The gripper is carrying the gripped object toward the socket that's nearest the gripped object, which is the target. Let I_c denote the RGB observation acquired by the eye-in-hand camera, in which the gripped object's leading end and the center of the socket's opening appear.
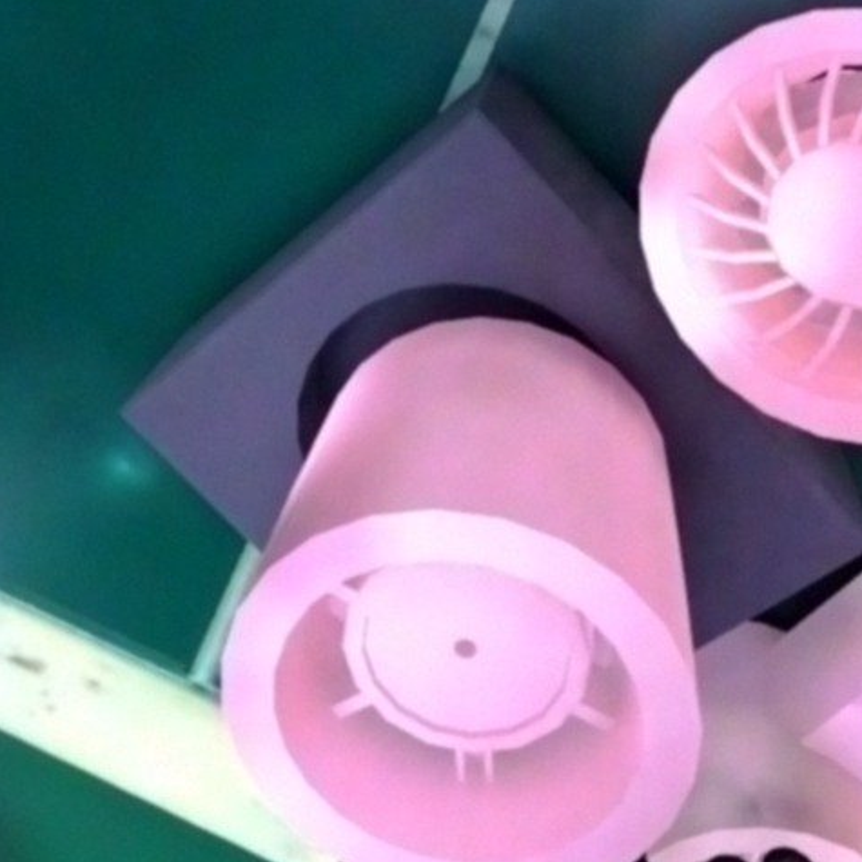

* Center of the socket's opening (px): [464, 442]
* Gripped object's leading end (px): [492, 475]
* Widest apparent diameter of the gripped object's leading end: 350 px
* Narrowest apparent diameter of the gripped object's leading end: 298 px
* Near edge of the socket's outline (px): [498, 288]
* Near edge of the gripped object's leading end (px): [527, 322]
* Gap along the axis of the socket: 8 mm
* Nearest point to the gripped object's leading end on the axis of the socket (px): [457, 472]
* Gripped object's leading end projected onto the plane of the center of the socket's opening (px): [498, 445]
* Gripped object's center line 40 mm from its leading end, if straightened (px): [454, 667]
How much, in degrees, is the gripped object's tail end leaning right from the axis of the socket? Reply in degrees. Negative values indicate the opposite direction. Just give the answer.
1
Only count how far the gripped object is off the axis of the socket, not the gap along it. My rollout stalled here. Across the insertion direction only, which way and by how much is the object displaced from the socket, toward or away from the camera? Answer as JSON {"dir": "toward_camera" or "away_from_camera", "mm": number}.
{"dir": "toward_camera", "mm": 1}
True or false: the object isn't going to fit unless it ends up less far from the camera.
False
